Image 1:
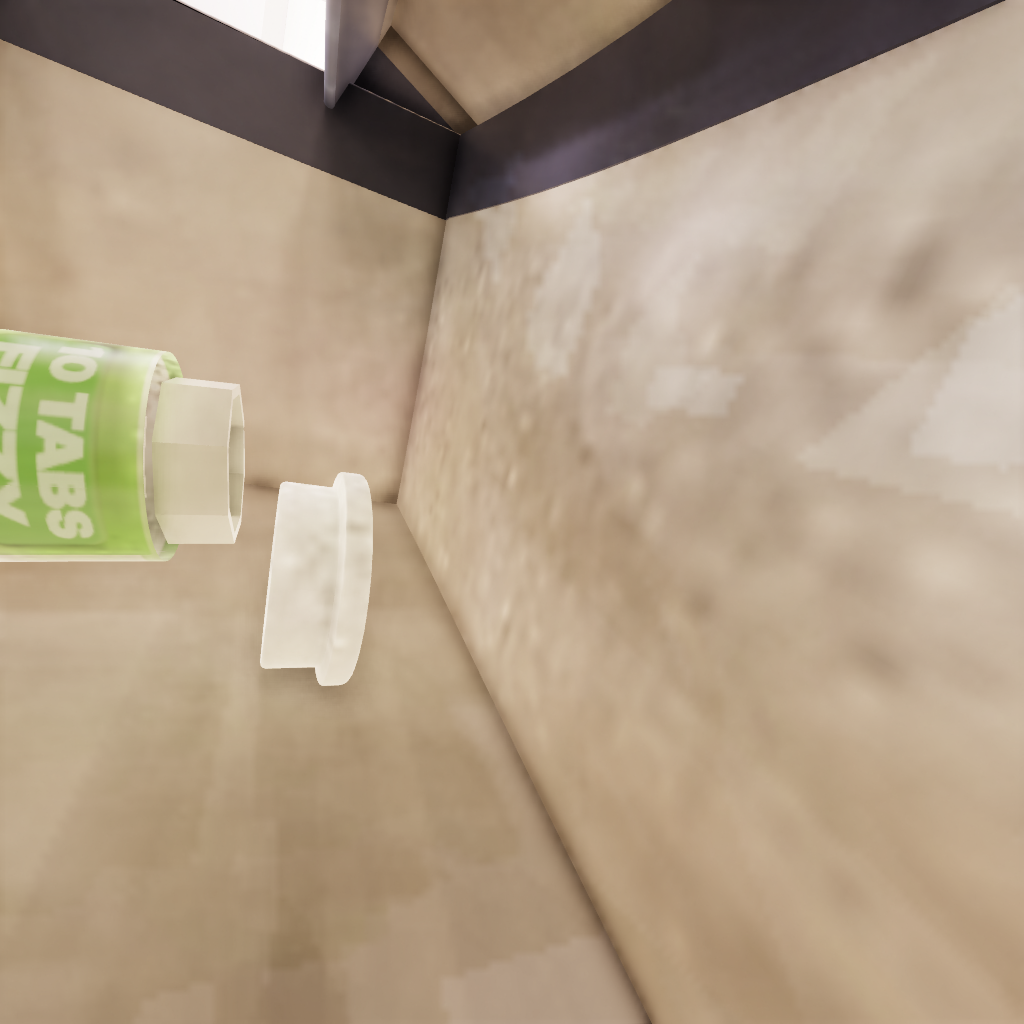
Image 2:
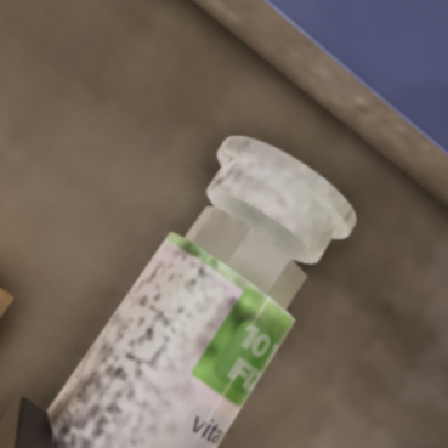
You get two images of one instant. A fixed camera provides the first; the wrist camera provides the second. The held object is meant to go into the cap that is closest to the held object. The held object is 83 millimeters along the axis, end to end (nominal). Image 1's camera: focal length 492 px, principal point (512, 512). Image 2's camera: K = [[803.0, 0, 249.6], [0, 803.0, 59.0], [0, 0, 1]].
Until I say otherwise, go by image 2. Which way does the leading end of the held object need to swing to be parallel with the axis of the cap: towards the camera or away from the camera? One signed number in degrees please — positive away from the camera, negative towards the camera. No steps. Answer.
4
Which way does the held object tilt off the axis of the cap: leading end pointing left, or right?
Right
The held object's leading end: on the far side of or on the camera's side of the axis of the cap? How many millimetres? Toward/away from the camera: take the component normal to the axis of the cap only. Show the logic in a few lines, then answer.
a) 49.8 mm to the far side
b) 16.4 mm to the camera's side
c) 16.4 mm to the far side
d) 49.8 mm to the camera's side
Image 2: leading end at (256, 240), cap at (260, 226)
Image 1: leading end at (237, 462), cap at (271, 572)
Let g be the gap along the axis, d the offset away from image 2's camera, and s the offset to the right in image 2
s ≈ 0.6 mm
In image 2 it looks 2.7 mm out along the axis: 0.98 g + 0.2 d = 2.7
In image 1 it looks -16.0 mm across the axis (down is positive): 0.98 d + 0.19 s = -16.0
Solving: g = 6.1 mm, d = -16.4 mm
Answer: b
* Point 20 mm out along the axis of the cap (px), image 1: (112, 566)
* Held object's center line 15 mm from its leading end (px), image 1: (112, 456)
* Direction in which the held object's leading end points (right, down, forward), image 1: [0.91, 0.02, 0.41]
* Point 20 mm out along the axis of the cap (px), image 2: (210, 307)
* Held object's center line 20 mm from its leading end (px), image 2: (196, 329)
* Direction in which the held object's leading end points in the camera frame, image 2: [0.56, -0.77, 0.29]
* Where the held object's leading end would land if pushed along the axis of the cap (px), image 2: (272, 213)
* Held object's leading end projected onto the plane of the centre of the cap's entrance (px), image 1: (282, 468)
